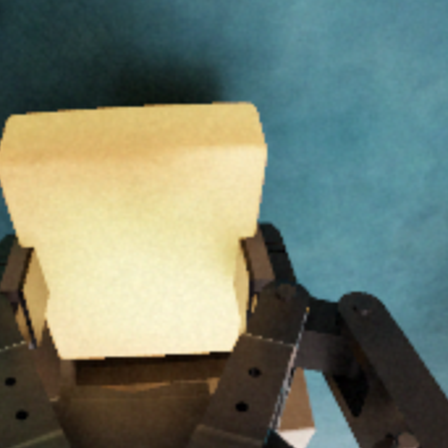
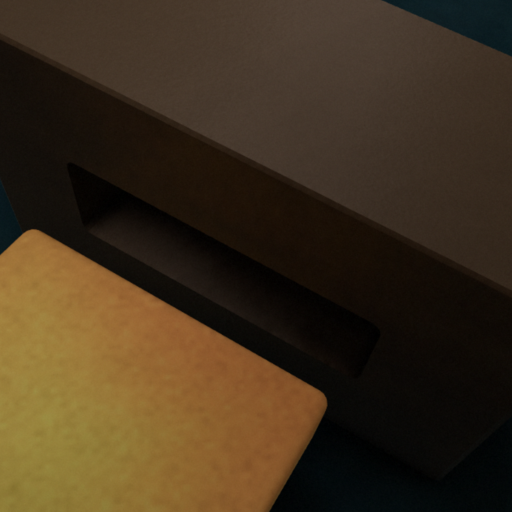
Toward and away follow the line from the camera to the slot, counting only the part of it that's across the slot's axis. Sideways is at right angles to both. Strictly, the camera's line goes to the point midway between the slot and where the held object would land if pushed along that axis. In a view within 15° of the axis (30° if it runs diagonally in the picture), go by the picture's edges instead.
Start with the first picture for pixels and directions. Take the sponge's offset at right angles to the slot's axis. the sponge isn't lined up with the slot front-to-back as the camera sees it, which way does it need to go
forward, toward the camera
